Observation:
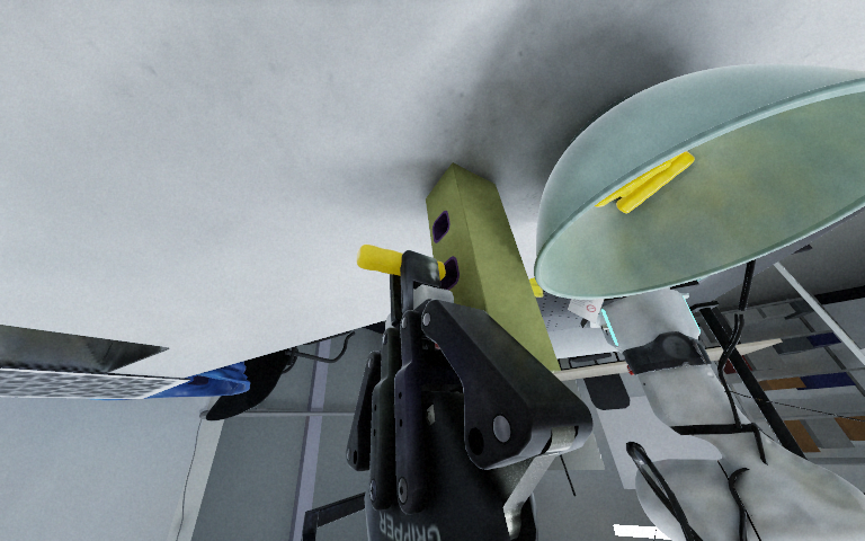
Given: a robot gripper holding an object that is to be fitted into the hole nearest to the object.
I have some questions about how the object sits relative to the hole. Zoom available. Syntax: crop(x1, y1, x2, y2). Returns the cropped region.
crop(360, 210, 480, 330)
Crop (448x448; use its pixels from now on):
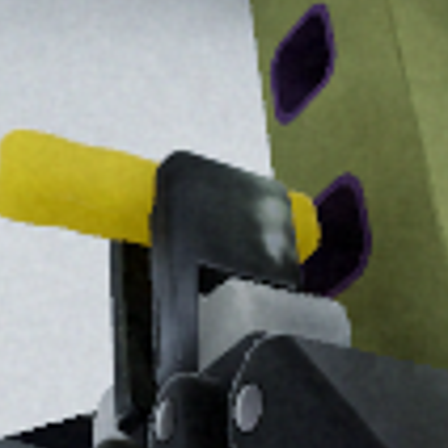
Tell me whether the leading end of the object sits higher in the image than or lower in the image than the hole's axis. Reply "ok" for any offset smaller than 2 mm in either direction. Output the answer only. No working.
ok
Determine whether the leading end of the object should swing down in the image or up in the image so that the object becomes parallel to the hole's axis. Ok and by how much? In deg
Down, 1 degree
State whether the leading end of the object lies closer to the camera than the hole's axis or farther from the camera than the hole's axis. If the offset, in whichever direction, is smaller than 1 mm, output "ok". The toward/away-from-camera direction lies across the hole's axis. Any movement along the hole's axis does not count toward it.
Closer
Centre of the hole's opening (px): (330, 241)
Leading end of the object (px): (305, 236)
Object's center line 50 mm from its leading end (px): (11, 172)
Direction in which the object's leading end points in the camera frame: [0.85, 0.19, 0.50]
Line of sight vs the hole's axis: 57 degrees
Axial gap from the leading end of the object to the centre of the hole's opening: 7 mm
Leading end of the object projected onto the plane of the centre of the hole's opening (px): (338, 244)
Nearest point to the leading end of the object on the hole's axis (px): (297, 233)
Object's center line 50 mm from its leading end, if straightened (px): (12, 165)
